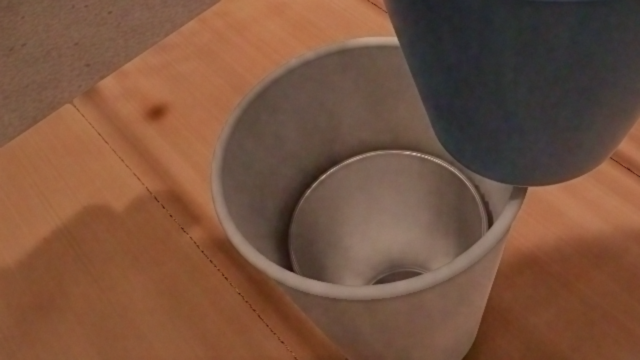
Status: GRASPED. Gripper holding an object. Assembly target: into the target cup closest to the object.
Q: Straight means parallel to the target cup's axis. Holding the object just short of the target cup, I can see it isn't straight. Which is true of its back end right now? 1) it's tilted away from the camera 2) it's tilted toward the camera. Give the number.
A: 2

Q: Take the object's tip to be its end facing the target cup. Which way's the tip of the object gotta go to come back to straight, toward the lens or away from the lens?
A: Toward

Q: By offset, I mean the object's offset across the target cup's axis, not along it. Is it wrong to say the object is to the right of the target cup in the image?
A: No

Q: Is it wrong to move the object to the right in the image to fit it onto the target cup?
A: Yes

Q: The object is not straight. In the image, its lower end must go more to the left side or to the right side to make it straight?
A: right

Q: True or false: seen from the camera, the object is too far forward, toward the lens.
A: False
